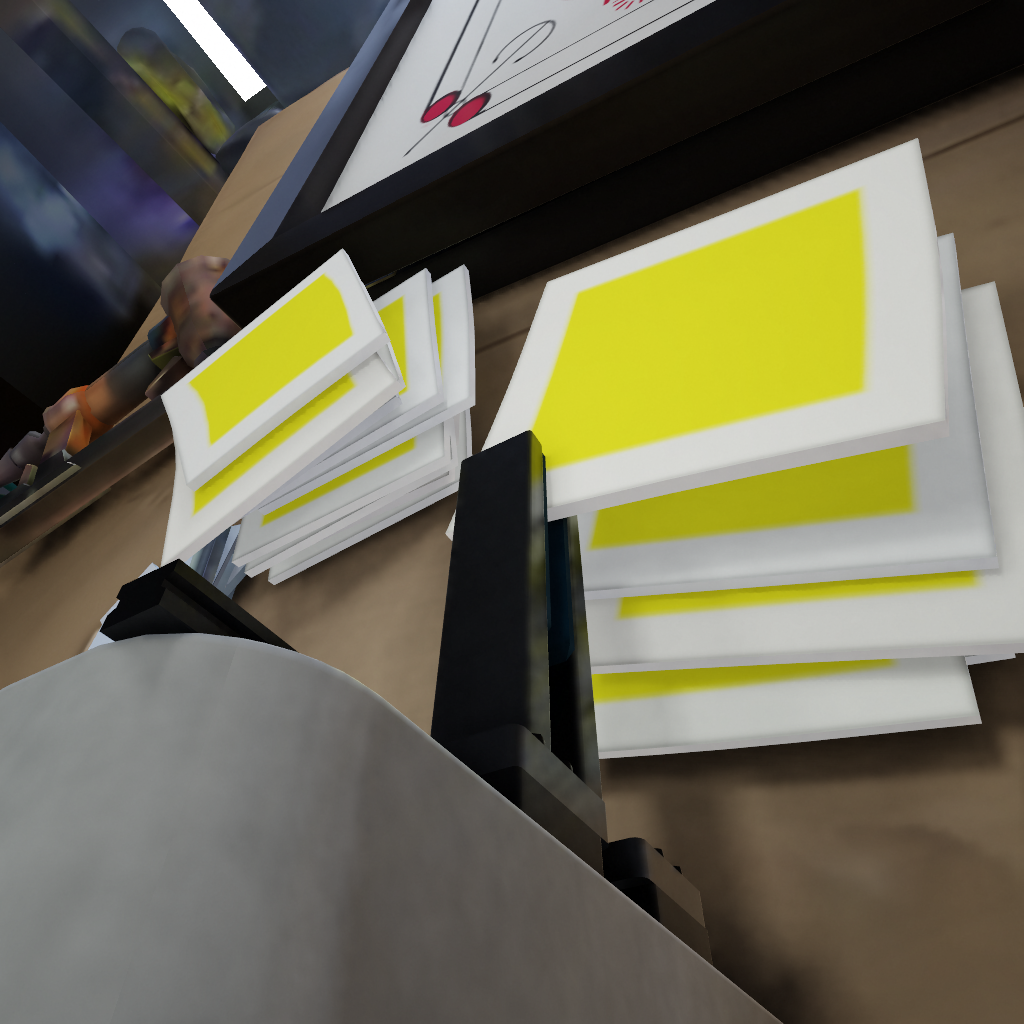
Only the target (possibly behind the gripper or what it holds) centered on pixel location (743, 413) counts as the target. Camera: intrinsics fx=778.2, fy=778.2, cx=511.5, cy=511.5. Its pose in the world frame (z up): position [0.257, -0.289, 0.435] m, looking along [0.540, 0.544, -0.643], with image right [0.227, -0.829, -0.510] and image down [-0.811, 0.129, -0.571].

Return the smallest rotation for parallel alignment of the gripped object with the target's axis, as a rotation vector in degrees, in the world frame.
[1, -5, 0]
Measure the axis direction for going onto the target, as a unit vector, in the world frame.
[0.00, 0.00, -1.00]
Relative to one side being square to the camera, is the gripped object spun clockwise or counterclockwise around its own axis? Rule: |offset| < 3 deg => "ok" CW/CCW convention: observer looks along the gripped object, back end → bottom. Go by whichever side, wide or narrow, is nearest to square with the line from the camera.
Clockwise
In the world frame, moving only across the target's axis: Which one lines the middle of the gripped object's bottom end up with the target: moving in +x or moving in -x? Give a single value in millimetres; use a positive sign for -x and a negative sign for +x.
+2.6
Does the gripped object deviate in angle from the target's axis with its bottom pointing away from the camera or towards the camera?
Towards
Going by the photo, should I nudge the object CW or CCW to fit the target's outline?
Nudge it 3° CW.
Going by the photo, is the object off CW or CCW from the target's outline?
It's off 3° CCW.
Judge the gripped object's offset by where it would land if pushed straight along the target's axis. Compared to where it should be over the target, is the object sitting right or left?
left
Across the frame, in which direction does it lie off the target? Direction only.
left
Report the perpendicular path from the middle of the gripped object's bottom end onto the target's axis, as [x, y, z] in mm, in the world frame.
[-2.6, -5.6, 0.0]
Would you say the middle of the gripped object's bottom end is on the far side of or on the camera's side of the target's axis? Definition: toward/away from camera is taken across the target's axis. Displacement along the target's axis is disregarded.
Far side
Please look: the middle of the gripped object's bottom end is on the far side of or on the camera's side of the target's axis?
Far side
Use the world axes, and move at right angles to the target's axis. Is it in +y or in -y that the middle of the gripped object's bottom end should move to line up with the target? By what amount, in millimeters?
-y, 5.6 mm
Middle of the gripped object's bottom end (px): (691, 345)
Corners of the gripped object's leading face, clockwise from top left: (543, 295), (920, 152), (979, 441), (457, 543)
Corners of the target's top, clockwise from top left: (599, 330), (954, 227), (997, 558), (534, 596)
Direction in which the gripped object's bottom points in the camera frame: [0.51, 0.63, 0.59]
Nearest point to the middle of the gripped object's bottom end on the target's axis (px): (711, 347)
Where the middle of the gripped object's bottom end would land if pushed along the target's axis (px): (723, 409)
